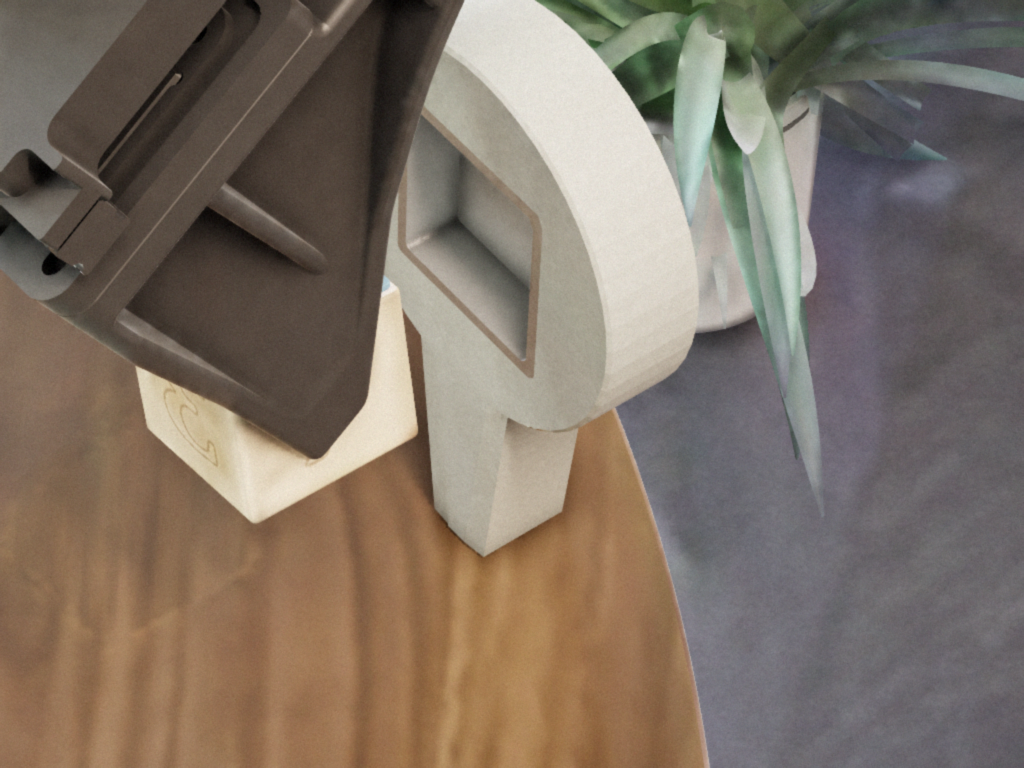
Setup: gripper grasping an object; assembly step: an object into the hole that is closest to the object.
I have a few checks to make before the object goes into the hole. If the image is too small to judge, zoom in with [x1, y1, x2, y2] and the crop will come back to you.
[60, 0, 620, 560]
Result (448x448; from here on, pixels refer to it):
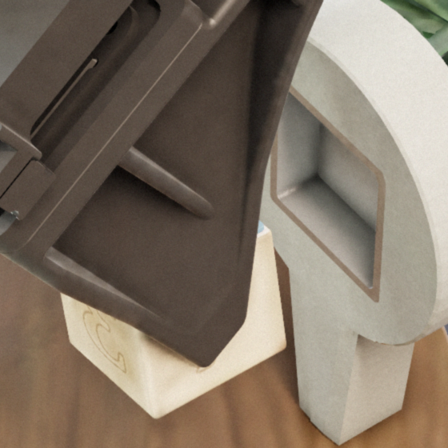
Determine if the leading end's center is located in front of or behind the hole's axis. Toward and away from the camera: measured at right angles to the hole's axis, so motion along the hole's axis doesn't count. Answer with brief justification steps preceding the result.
Leading end at [234, 250], hole at [326, 187]
Gap along the axis ≈ 22.0 mm
Pushed straight in, it lands at [327, 200]
Its miss has a component of 4.5 px away from the viewer
Scale that way ≈ 2.36 px/mm
Offset = 4.5 / 2.36 = 1.9 mm
So: Behind
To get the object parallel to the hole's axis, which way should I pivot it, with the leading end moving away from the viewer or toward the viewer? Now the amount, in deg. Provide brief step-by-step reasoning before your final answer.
If it were straight, the object would be seen about 65° from end-on
It's seen about 66° from end-on
Its rear end leans 66 - 65 = 1° away from the viewer, so its leading end points toward the viewer
So: 1° away
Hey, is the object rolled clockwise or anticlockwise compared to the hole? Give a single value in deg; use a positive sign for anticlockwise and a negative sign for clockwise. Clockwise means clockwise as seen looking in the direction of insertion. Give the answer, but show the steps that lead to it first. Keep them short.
Across its leading end, its midline runs from [225, 185] to [243, 312]
Matched to the hole, that would run from [234, 193] to [235, 305]
So it's rolled about 10° anticlockwise
So: 10
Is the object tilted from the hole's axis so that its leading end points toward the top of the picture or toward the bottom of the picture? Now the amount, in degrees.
0°
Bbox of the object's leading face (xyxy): [180, 151, 289, 348]
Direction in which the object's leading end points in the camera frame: [0.79, -0.44, 0.43]
